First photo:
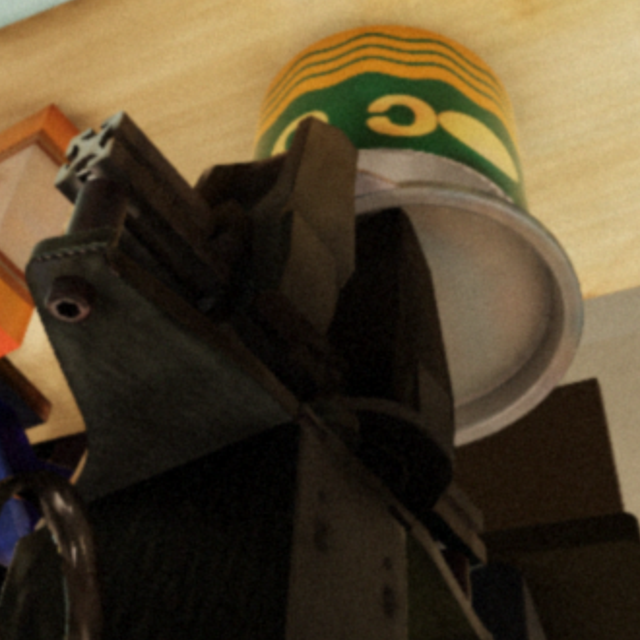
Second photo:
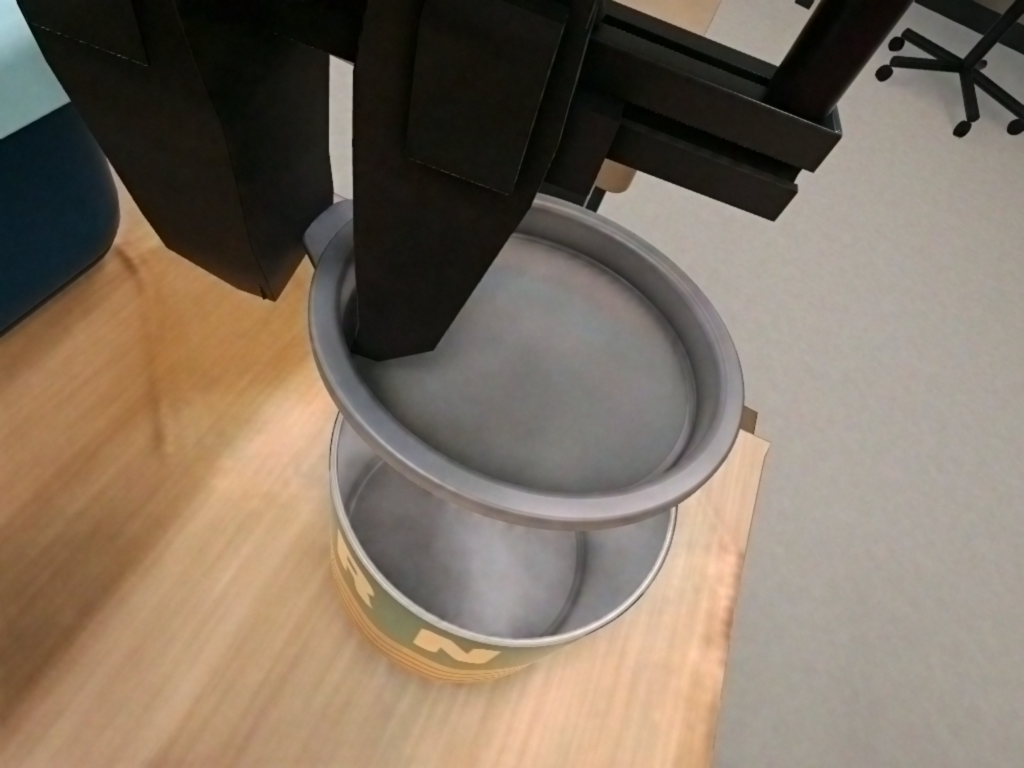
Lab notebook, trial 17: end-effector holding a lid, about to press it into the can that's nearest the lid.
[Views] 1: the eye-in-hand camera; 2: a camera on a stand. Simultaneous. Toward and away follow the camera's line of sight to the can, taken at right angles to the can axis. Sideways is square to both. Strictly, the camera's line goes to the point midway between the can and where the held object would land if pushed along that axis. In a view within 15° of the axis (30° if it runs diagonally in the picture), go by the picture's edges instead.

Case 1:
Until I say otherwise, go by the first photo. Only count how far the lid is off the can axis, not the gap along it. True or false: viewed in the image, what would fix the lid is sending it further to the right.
False
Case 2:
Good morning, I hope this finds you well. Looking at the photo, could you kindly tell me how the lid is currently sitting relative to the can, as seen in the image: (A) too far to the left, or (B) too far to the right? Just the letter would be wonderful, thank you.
B
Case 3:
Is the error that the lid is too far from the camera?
No
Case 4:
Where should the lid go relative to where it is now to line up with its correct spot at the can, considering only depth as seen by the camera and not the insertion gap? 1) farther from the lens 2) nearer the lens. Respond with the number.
1
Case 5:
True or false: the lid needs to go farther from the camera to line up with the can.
True
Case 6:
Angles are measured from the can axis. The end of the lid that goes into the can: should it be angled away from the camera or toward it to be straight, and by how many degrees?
Toward the camera, 4°
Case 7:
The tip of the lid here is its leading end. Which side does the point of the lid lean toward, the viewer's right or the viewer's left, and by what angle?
The viewer's left, 5°
